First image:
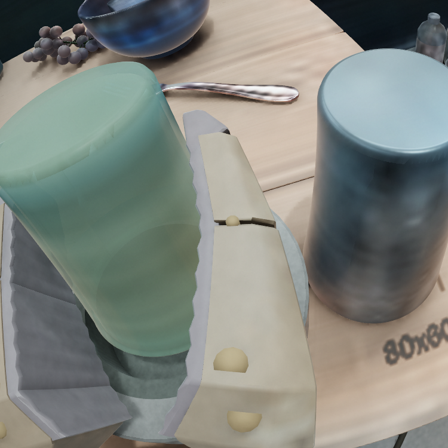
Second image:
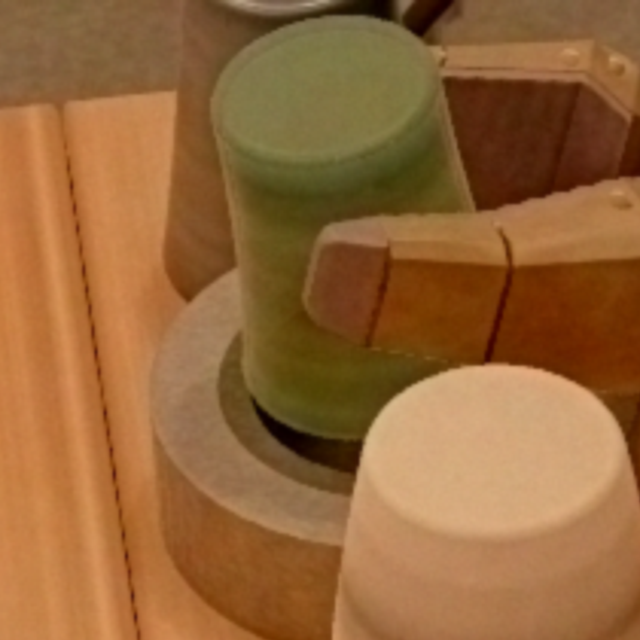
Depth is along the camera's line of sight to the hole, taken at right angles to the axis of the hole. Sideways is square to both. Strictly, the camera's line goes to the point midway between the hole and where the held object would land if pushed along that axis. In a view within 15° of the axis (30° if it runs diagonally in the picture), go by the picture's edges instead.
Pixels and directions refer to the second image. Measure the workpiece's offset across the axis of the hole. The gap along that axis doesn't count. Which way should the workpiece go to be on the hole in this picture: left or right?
right
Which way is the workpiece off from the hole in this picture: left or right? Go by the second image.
left
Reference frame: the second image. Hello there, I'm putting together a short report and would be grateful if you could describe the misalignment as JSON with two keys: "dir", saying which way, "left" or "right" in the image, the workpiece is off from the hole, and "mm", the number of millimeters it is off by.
{"dir": "left", "mm": 3.9}
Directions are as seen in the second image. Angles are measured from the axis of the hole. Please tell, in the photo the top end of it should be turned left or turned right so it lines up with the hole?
right
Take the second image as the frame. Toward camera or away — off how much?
5.1 mm away from the camera.
